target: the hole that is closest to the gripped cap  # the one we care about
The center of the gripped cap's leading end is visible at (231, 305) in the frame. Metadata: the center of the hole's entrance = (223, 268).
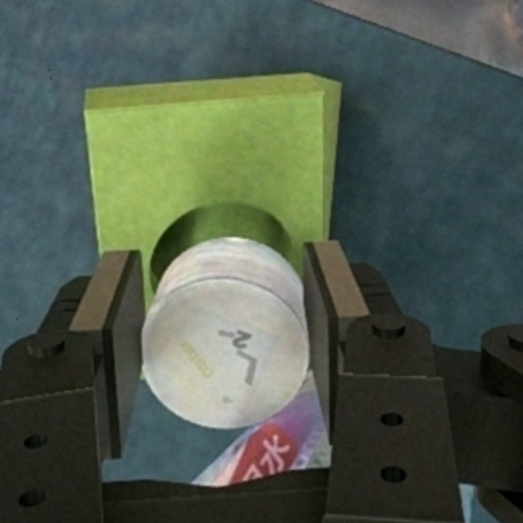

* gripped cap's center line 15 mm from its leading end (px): (226, 340)
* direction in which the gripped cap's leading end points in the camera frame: [0.00, -0.24, 0.97]
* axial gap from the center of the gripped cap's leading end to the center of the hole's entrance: 13.5 mm
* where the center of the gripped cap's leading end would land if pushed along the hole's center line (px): (222, 274)
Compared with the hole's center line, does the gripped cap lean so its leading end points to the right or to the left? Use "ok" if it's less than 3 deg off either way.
right
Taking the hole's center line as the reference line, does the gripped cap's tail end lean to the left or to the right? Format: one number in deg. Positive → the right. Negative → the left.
-11
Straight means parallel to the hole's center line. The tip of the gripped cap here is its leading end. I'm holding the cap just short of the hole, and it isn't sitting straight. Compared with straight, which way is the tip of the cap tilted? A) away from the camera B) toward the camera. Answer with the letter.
A
